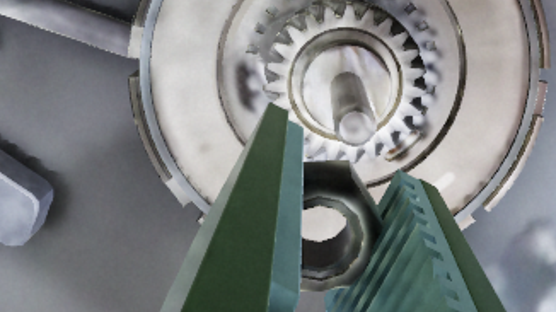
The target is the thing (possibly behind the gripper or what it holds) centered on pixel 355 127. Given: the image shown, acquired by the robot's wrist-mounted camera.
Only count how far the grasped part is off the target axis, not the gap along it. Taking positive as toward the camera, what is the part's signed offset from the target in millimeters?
-2.3 mm
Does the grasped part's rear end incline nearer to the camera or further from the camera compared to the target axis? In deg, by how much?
Further, 0.9°
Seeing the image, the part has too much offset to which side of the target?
The left
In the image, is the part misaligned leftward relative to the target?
Yes
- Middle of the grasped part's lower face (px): [318, 212]
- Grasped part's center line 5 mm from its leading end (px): [319, 227]
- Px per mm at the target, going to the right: 4.8
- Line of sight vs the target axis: 17.3°
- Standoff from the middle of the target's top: 33.9 mm
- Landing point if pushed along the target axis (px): [317, 143]
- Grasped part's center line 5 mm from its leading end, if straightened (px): [318, 227]
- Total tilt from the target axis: 1.1°
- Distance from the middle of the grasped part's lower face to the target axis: 8.7 mm
